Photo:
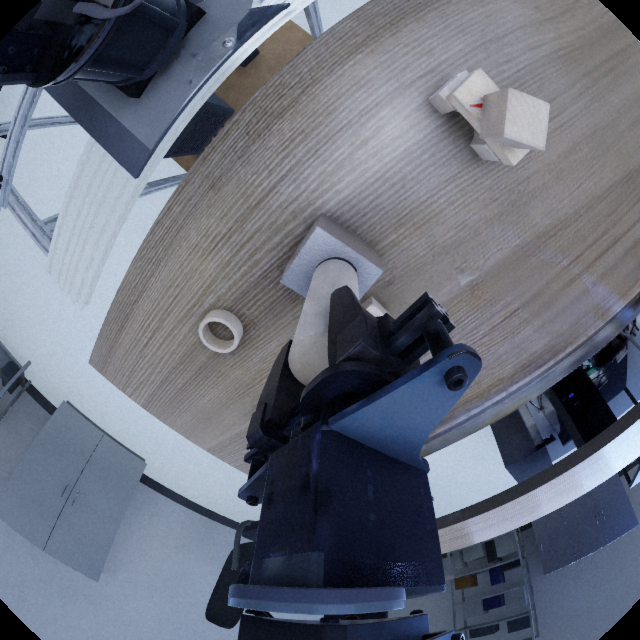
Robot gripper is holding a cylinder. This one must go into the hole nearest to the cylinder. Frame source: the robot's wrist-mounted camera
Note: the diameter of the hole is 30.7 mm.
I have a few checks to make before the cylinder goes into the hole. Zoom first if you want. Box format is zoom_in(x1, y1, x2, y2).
zoom_in(220, 190, 400, 370)
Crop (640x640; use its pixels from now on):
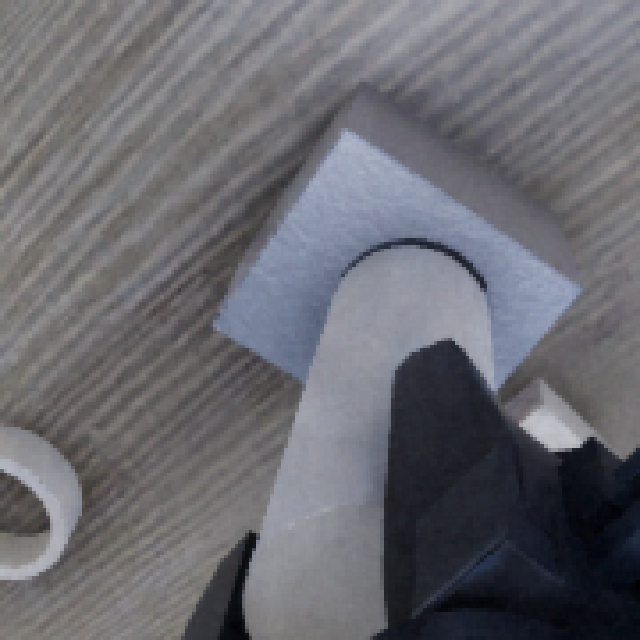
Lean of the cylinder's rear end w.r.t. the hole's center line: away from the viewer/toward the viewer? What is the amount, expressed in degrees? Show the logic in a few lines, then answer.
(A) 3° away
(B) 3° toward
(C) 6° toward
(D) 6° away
Leading end at [409, 322]
50 mm back along its center line: [394, 448]
If it were straight, that would be at [398, 467]
The difference has a component of 17.9 px toward the viewer
At about 5.88 px/mm, that's 17.9 / 5.88 = 3.0 mm
Its rear end leans asin(3.0 / 50) = 3° that way, so its leading end points away from the viewer
Answer: B
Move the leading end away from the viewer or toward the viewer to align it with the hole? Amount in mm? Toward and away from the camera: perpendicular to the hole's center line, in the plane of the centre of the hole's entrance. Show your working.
Leading end at [409, 322], hole at [411, 314]
Gap along the axis ≈ 3.1 mm
Pushed straight in, it lands at [409, 315]
Its miss has a component of 1.1 px away from the viewer
Scale that way ≈ 4.81 px/mm
Offset = 1.1 / 4.81 = 0.2 mm
Answer: toward, 0.2 mm
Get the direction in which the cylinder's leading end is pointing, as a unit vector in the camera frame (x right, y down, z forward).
[0.09, -0.48, 0.87]
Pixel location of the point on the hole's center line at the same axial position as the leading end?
[411, 321]
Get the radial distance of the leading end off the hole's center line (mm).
0.4 mm
